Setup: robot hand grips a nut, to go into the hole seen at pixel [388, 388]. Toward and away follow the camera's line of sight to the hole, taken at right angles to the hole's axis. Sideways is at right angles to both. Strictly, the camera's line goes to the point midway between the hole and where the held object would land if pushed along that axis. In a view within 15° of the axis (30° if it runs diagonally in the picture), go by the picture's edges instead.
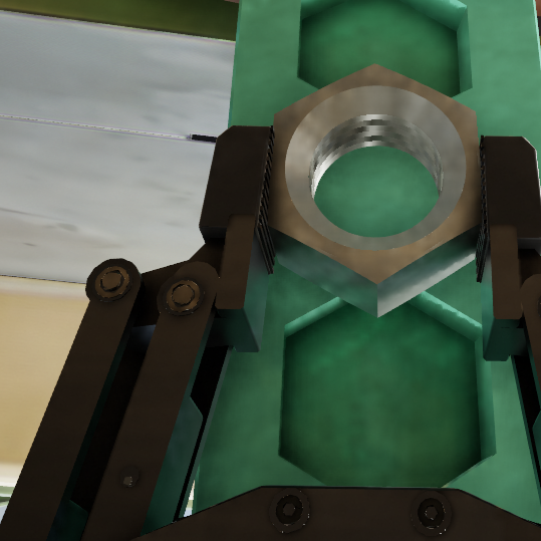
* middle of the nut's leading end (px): (376, 210)
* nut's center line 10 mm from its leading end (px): (376, 186)
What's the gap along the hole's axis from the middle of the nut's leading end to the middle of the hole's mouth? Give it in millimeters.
Hard to tell when looking along the axis: probably 8 to 25 mm. A look from the side would settle it.
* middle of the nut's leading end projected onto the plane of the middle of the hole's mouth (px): (364, 242)
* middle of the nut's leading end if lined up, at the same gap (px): (404, 368)
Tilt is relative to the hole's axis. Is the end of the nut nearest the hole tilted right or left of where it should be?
right
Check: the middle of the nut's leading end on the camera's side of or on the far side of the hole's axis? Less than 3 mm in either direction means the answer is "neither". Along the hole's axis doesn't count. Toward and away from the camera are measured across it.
far side
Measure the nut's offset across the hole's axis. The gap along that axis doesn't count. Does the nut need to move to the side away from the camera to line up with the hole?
No
